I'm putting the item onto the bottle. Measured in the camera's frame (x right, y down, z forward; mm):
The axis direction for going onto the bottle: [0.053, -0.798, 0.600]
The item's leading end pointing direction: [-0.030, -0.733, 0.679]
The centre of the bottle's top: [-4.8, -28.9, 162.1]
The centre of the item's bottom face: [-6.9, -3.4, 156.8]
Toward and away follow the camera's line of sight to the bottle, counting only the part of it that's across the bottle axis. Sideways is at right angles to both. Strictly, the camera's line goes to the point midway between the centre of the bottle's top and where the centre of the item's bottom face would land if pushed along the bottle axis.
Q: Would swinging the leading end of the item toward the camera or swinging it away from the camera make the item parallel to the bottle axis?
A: toward

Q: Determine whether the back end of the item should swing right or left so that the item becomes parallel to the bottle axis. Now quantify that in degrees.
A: 4.2 degrees left

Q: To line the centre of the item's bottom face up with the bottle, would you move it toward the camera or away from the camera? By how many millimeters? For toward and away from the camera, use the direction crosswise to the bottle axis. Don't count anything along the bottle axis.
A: 11.1 mm toward
